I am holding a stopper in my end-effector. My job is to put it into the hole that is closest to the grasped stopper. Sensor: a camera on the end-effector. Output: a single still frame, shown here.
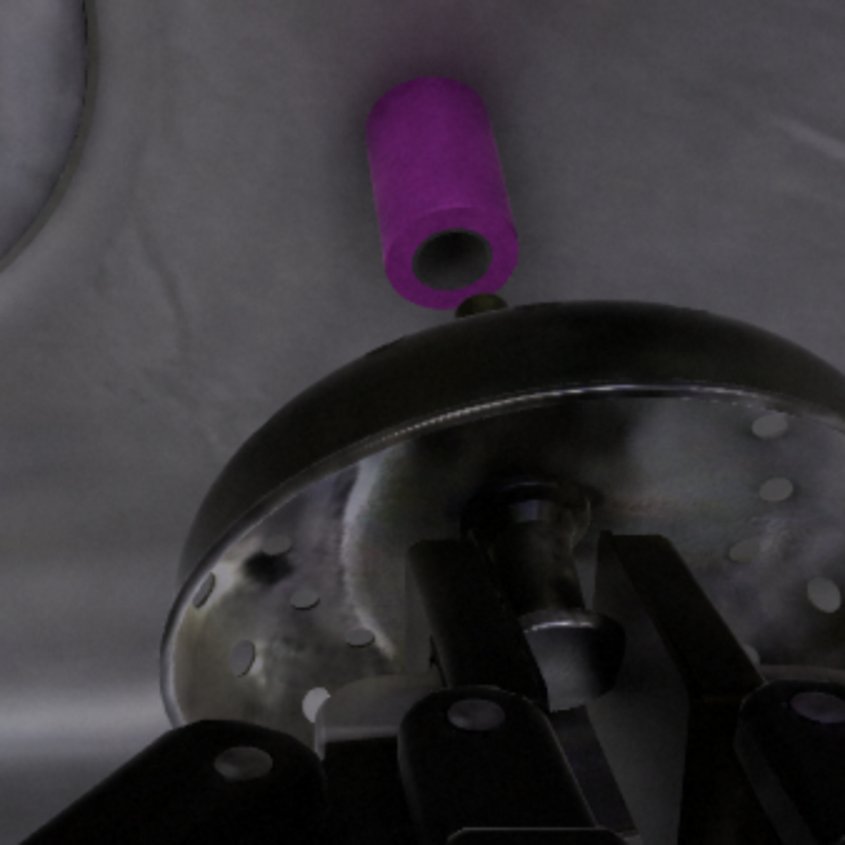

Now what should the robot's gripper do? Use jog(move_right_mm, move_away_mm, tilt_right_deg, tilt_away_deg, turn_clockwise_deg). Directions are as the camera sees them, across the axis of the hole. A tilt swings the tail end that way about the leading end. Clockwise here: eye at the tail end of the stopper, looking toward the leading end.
jog(-2.3, 3.6, 0, 0, 0)
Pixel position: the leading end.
(480, 308)
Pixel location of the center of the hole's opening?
(452, 260)
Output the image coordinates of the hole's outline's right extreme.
(487, 252)
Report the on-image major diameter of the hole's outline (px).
71 px
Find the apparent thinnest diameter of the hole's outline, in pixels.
52 px
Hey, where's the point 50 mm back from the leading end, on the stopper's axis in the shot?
(550, 650)
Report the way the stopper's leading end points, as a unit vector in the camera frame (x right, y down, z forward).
[-0.04, -0.78, 0.63]
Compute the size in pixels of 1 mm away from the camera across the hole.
5.9
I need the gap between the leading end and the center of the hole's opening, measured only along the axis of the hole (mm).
14 mm
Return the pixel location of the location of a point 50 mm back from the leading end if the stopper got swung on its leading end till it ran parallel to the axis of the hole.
(549, 649)
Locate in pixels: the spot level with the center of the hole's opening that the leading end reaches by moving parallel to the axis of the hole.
(465, 234)
